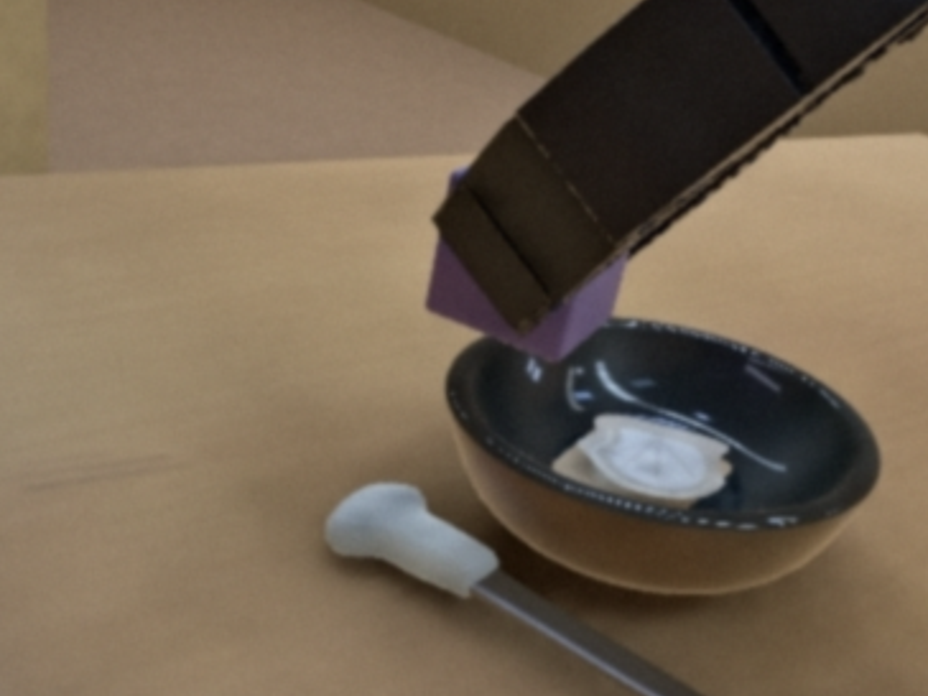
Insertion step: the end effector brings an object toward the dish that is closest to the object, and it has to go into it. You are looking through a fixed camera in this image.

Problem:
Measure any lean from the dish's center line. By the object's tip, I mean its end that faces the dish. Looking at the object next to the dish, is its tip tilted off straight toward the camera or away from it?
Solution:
Its tip is tilted off away from the camera.

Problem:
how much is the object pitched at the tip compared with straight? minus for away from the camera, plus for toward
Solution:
-2°

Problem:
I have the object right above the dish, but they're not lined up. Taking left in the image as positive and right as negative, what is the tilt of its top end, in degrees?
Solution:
-4°

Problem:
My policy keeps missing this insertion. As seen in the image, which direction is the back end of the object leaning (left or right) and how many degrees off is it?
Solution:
Right, 4 degrees

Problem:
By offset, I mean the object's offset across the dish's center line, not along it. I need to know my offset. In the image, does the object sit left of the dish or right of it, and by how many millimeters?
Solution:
Left of it, 33 mm

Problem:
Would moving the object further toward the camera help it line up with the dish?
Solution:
No
